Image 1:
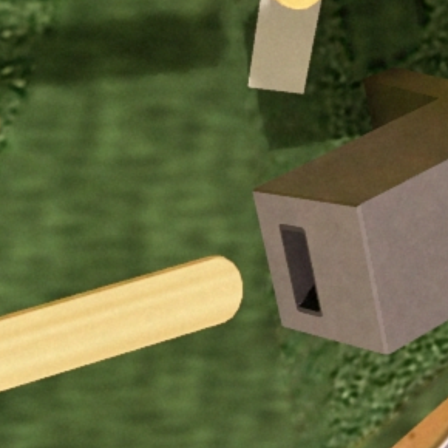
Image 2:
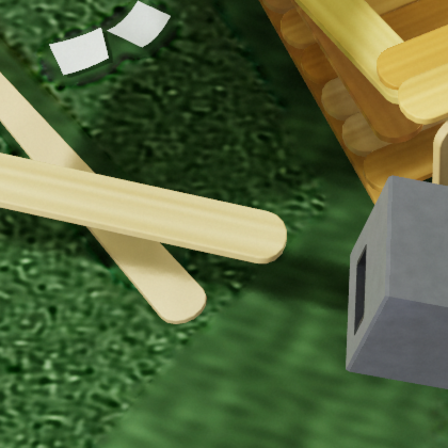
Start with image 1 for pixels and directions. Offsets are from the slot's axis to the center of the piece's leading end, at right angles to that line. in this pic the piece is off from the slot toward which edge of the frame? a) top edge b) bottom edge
a

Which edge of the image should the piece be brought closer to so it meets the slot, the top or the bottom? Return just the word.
bottom

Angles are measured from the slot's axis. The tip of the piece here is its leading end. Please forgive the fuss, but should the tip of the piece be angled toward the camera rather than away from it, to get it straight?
No

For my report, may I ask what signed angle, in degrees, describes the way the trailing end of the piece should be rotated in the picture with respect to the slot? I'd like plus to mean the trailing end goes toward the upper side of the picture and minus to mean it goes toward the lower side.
-10°

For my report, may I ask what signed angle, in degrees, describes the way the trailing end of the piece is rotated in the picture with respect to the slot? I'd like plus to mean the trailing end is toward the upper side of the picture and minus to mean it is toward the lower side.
+10°

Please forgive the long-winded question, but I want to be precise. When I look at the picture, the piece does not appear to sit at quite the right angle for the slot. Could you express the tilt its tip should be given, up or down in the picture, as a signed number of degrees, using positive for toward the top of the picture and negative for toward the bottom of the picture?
+10°

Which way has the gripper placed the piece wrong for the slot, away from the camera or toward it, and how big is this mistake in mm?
Toward the camera, 4.5 mm.

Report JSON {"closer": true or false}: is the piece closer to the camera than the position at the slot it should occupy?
{"closer": true}

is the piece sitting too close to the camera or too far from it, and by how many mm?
too close to the camera, 4.5 mm
